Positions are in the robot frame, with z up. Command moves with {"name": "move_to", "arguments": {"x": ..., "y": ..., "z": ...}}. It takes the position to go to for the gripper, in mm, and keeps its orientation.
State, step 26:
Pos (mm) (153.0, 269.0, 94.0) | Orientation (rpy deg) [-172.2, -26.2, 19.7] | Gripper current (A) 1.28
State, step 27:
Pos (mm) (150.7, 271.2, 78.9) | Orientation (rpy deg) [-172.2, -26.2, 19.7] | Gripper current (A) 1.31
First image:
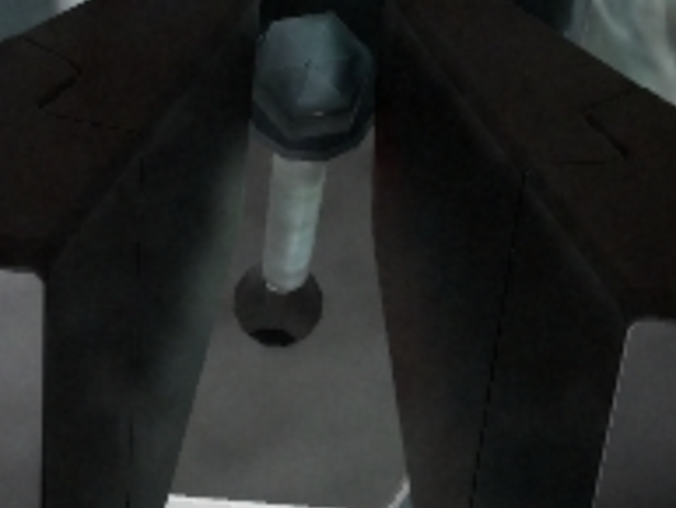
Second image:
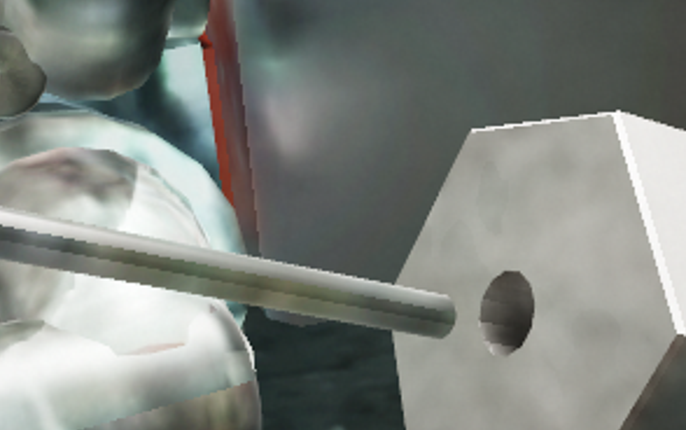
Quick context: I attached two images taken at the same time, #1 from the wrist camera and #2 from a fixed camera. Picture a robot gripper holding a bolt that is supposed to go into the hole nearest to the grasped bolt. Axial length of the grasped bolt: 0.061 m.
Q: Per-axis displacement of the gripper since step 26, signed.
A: (-2.3, 2.2, -15.1)
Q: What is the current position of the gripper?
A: (150.7, 271.2, 78.9)
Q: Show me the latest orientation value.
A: [-172.2, -26.2, 19.7]
